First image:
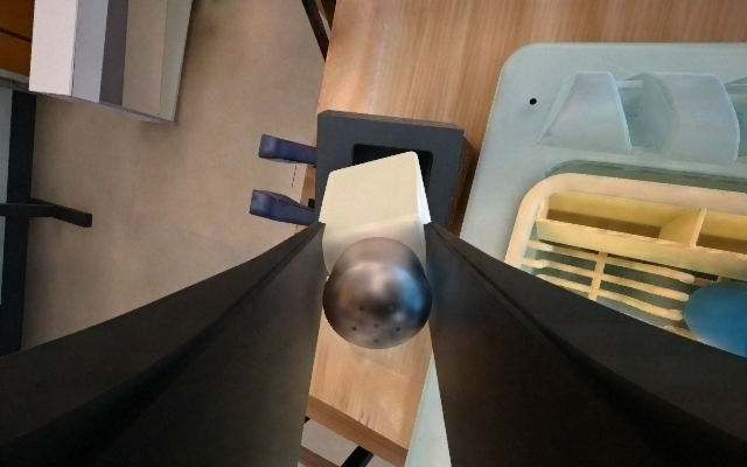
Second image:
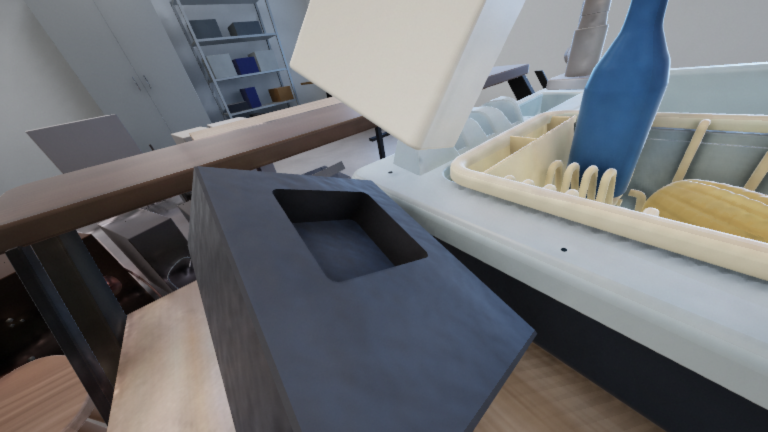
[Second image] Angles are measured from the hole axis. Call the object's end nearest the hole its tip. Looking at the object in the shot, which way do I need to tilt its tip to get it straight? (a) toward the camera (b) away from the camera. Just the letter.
a

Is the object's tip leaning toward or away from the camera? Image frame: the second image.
It's leaning away from the camera.

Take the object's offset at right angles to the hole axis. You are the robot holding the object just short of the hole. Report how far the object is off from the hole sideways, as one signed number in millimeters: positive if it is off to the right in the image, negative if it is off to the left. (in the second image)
-4.7 mm

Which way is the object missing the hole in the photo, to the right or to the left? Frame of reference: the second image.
It's missing it to the left.
